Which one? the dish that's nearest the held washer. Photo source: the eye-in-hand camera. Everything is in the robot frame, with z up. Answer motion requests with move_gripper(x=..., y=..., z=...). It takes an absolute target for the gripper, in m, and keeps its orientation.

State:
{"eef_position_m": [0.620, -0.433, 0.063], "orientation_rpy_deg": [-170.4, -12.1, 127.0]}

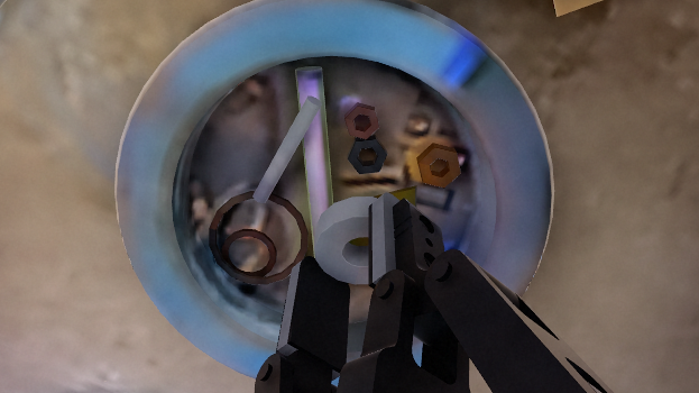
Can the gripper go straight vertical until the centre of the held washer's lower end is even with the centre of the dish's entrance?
move_gripper(x=0.620, y=-0.433, z=0.053)
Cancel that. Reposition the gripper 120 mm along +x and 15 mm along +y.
move_gripper(x=0.740, y=-0.418, z=0.063)
